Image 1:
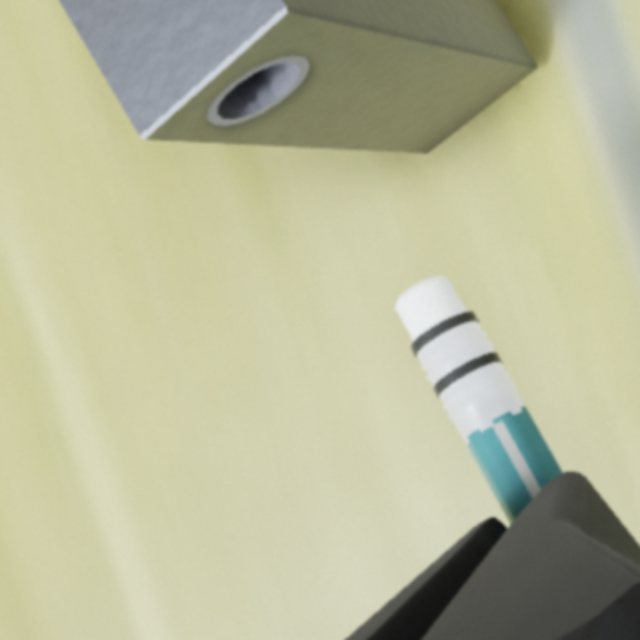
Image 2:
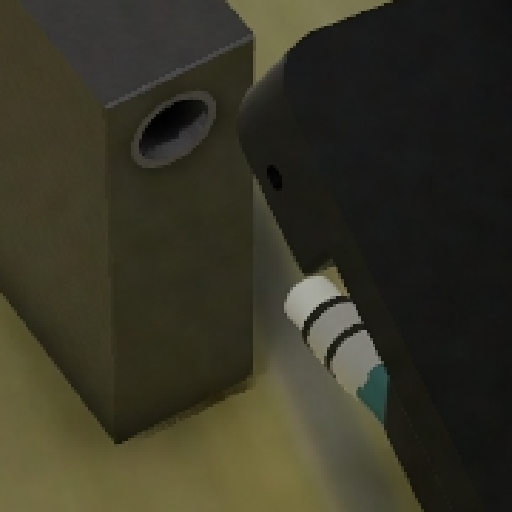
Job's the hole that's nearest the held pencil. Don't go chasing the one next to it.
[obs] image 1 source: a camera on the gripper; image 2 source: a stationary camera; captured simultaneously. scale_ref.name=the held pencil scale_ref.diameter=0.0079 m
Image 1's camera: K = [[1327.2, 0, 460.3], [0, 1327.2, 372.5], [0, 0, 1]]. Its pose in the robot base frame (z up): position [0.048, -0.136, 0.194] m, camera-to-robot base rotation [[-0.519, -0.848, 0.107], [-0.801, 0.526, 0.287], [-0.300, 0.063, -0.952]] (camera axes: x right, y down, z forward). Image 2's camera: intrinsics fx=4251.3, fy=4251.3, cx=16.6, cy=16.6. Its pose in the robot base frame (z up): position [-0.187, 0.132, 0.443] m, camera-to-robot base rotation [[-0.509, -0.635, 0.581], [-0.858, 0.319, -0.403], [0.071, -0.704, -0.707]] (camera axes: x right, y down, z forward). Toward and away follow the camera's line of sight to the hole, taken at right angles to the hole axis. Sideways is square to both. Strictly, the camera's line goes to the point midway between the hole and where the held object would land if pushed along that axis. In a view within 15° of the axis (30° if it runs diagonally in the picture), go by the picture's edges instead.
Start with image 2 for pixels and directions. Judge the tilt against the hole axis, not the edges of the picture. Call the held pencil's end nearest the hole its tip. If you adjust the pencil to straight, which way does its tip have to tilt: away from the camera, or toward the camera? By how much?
Toward the camera, 5 degrees
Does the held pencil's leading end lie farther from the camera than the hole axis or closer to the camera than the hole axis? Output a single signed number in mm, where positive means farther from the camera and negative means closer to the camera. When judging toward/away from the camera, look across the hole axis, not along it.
5.2
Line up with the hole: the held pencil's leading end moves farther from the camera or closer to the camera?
closer
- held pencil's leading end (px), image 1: (419, 289)
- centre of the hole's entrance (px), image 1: (259, 91)
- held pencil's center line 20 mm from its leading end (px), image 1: (508, 448)
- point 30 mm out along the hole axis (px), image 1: (401, 325)
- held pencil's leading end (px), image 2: (305, 294)
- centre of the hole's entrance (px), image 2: (174, 129)
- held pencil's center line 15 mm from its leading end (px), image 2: (373, 372)
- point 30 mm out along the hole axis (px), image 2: (306, 292)
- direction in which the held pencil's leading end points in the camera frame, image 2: [-0.50, -0.58, 0.64]
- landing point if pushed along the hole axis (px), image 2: (186, 148)
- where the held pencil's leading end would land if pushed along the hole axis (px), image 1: (294, 84)
